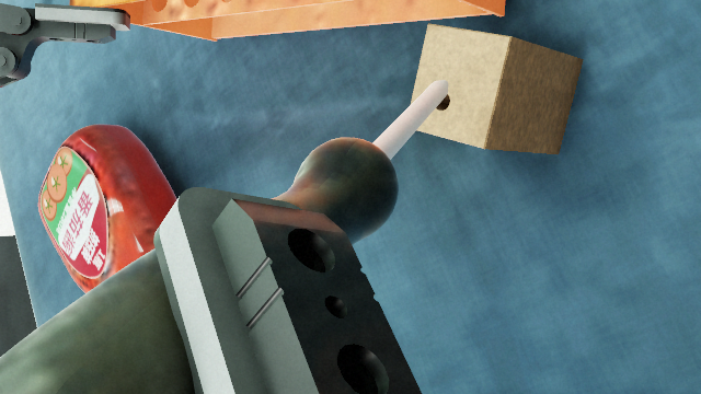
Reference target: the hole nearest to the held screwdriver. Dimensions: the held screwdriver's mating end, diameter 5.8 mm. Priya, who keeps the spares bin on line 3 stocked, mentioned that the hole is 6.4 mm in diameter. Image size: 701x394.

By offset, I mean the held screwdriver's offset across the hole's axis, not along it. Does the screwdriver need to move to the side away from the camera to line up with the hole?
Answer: Yes
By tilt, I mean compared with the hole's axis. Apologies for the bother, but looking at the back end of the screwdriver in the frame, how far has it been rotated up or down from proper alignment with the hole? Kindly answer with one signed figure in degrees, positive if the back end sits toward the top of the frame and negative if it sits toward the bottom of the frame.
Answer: -17.1°
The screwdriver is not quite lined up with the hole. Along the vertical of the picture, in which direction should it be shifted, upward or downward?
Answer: Downward
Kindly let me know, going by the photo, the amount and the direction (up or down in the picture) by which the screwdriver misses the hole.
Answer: Up, 6 mm
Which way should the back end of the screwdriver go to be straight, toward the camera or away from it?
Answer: Away from the camera, by 22.9°.
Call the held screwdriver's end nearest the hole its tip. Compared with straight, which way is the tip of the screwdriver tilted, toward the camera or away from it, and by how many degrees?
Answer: Away from the camera, 22.9°
